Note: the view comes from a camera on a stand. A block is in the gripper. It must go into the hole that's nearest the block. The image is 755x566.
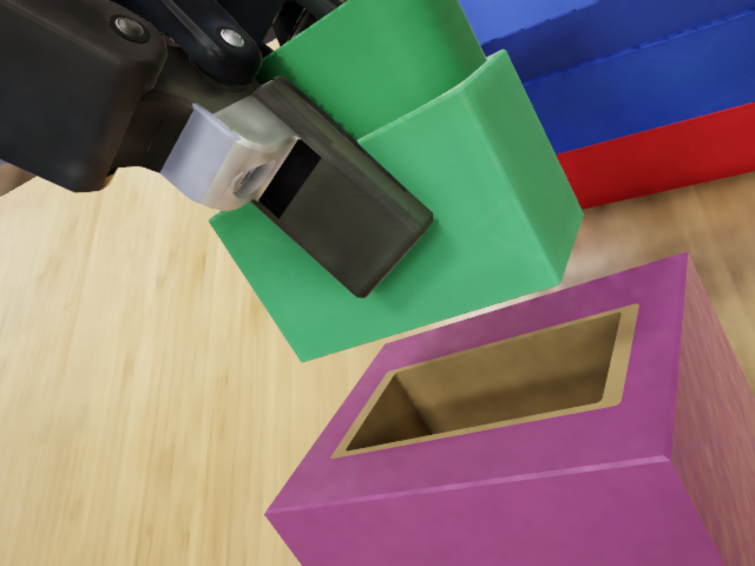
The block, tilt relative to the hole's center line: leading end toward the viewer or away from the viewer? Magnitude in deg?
Away, 1 degree
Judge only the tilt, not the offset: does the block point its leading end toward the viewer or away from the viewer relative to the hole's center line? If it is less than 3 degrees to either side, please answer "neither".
neither
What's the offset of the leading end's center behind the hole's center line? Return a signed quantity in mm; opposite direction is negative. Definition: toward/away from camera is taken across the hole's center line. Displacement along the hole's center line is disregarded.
-1
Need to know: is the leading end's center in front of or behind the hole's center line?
In front
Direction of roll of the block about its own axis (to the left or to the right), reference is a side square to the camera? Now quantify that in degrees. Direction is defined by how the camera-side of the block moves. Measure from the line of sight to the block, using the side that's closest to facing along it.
Left, 31 degrees
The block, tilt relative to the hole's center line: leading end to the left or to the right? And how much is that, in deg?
Left, 1 degree
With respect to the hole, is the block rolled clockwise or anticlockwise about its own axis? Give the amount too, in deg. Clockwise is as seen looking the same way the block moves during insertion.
Anticlockwise, 1 degree
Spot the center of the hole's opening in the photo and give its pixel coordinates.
(477, 384)
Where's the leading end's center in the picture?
(437, 291)
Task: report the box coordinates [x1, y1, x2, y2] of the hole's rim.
[344, 311, 621, 451]
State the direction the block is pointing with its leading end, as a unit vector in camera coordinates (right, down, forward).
[0.49, 0.83, 0.27]
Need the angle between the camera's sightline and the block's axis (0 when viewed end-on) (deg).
71 degrees
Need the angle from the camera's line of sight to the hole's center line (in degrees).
64 degrees
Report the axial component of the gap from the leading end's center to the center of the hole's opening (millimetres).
25 mm
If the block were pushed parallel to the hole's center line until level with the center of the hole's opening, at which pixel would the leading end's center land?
(489, 380)
